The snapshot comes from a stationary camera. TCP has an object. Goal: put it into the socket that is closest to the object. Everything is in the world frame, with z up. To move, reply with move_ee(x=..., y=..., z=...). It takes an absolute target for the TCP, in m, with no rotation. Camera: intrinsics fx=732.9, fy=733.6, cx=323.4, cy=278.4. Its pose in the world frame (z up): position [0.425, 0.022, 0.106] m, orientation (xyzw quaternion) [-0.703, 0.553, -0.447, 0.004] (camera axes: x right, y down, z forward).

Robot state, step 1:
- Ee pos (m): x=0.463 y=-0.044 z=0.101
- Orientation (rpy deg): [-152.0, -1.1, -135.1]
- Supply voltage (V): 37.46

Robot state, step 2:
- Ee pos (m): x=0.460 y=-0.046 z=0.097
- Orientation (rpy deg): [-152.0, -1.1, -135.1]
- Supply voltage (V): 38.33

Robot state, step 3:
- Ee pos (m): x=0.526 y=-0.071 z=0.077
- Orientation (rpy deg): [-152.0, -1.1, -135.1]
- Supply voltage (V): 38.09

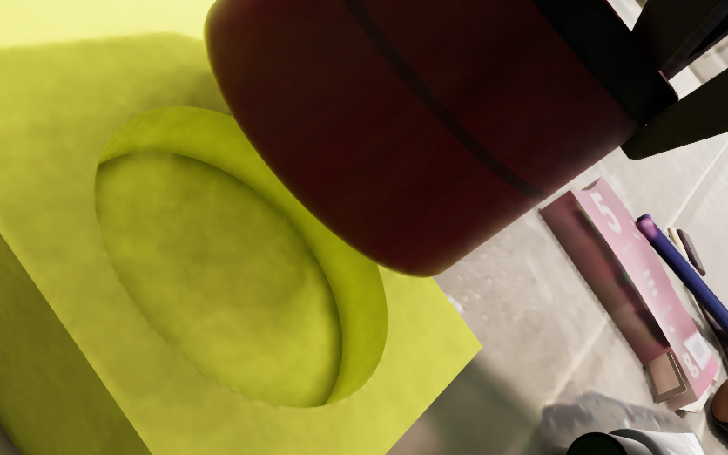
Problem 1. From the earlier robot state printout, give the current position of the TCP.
x=0.526 y=-0.071 z=0.077
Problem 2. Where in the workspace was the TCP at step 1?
x=0.463 y=-0.044 z=0.101
